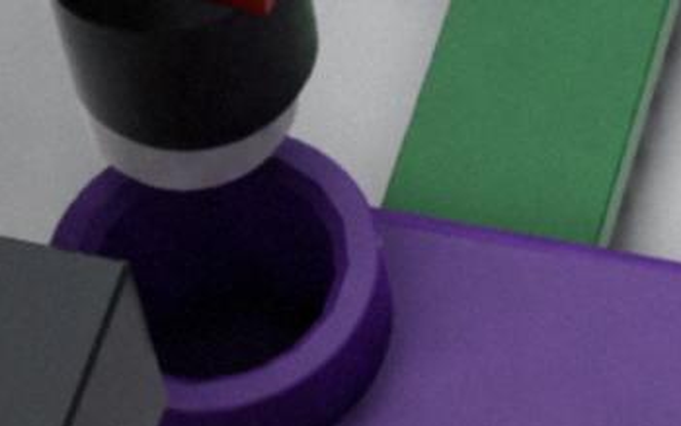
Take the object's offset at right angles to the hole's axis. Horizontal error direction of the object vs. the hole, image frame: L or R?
R
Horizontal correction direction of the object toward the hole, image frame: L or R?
L
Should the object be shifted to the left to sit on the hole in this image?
Yes
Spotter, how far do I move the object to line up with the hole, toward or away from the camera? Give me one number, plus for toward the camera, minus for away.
+11.3 mm
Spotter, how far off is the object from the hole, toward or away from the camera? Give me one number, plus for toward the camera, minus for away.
-11.3 mm
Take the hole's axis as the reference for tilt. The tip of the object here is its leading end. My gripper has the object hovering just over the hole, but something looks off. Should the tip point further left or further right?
Further right.
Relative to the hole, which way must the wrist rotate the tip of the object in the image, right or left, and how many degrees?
Right, 3 degrees
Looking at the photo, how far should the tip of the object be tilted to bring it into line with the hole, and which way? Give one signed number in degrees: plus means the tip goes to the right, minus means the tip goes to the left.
3°
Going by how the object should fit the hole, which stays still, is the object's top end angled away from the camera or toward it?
The top end is angled 3 degrees away from the camera.
